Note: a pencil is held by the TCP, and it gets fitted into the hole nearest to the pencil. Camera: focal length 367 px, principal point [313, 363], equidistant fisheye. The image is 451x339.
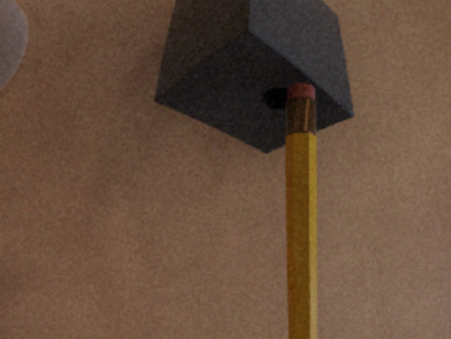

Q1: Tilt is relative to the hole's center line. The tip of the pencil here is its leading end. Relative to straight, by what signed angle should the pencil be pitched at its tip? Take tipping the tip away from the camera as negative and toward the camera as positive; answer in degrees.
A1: -20°

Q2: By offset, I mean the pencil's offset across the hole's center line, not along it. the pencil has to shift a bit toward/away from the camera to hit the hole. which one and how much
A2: away, 9 mm

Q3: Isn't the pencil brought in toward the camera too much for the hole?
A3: Yes

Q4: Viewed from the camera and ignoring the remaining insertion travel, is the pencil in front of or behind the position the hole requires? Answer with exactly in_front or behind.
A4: in_front

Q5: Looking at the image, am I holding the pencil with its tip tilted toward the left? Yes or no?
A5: No

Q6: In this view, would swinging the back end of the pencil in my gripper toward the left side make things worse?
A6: Yes

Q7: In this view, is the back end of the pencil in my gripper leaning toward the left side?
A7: Yes

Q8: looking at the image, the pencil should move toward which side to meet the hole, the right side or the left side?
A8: the left side

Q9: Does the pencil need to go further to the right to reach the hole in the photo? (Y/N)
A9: N
